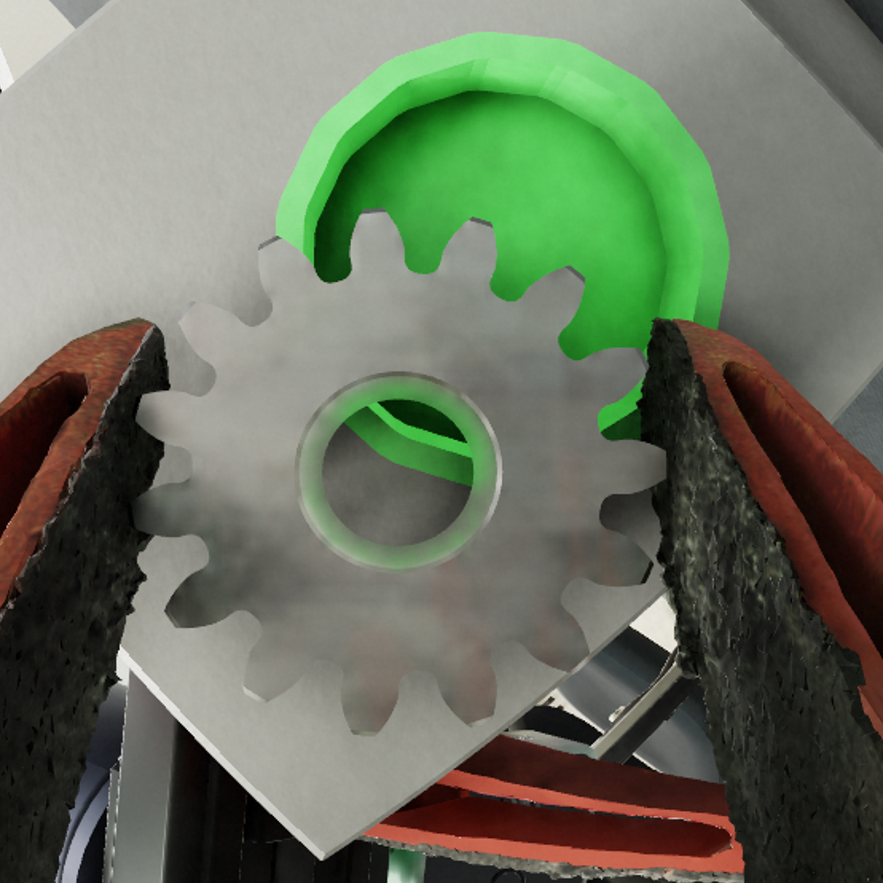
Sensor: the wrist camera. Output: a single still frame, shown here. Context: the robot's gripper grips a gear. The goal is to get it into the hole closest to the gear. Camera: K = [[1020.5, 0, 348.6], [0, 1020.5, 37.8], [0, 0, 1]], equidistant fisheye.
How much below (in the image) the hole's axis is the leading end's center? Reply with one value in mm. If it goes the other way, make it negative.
+22.2
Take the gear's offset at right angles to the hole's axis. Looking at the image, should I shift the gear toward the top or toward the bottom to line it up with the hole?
Shift it toward the top of the image.
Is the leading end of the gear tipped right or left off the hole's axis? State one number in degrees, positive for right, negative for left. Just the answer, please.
0
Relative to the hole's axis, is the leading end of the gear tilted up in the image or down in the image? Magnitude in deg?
8° down
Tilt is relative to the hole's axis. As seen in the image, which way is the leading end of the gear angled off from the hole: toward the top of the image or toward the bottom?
bottom
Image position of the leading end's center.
(397, 472)
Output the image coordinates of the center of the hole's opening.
(506, 256)
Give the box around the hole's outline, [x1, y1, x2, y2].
[303, 58, 703, 458]
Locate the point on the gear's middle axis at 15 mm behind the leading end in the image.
(398, 472)
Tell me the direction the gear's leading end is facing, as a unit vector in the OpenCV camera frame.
[0.05, 0.41, 0.91]
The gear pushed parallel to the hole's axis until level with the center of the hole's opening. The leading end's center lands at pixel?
(397, 466)
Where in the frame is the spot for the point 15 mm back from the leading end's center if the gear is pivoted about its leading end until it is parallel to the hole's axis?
(399, 496)
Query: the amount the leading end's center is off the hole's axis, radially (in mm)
25.1
